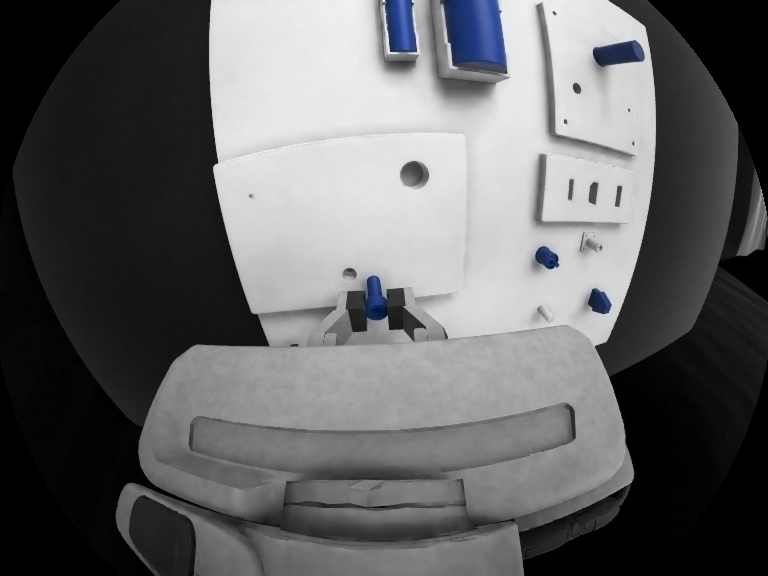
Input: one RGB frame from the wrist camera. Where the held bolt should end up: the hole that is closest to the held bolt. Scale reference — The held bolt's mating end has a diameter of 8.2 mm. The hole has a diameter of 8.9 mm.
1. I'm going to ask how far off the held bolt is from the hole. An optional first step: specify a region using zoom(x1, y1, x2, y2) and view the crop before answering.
zoom(310, 230, 410, 330)
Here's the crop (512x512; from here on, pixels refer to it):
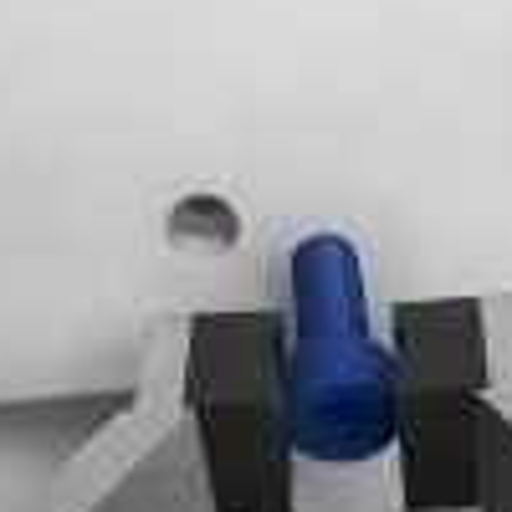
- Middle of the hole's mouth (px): (202,229)
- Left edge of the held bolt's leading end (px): (290,261)
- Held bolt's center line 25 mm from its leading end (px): (342,405)
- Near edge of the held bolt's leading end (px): (325,232)
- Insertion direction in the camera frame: [-0.09, -0.48, 0.87]
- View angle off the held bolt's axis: 39 degrees
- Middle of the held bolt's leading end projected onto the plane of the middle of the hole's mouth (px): (322,241)
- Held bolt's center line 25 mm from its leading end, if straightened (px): (338,367)
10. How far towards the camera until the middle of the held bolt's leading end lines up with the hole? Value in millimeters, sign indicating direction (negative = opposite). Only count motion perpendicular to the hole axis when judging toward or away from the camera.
2
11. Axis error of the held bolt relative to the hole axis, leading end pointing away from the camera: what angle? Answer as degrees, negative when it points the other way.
-12
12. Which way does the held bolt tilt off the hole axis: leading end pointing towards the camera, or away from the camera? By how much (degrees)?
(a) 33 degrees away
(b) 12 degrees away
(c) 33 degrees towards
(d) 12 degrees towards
d
